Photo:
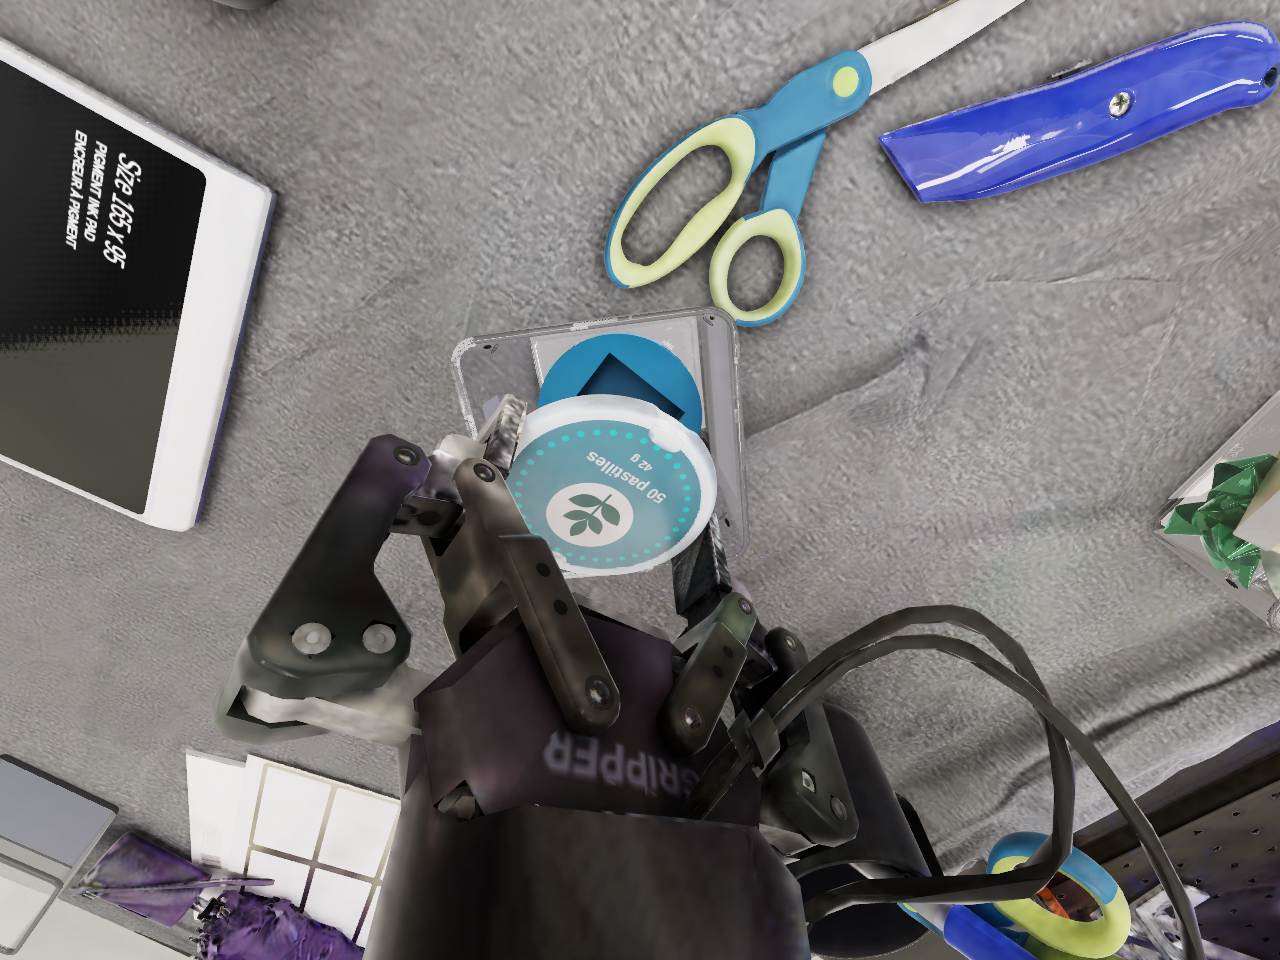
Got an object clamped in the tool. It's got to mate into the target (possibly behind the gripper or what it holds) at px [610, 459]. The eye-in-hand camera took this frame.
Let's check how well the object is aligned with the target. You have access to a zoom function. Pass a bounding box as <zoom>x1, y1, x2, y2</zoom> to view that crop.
<zoom>310, 120, 890, 700</zoom>
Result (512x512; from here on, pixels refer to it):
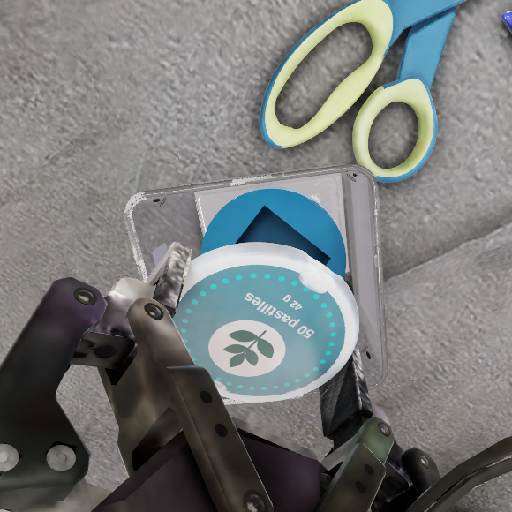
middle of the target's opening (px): [265, 299]
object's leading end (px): [259, 328]
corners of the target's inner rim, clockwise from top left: [127, 199], [371, 168], [384, 386], [180, 404]
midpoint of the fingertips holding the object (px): [260, 303]
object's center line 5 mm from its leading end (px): [259, 337]
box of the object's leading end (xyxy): [158, 241, 358, 395]
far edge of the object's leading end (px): [240, 394]
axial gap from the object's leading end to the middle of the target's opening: 18 mm
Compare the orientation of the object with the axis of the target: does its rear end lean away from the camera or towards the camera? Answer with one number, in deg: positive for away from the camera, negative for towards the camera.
+14
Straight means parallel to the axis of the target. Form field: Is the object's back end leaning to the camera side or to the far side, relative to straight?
The back end leans 14° to the far side.
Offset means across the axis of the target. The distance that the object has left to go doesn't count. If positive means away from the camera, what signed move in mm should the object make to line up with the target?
-5 mm
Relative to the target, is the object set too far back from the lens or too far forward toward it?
Too far back from the lens, 5 mm.
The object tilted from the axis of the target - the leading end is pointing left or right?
left
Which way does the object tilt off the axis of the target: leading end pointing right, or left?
left
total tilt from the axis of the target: 16°
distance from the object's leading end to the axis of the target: 5 mm
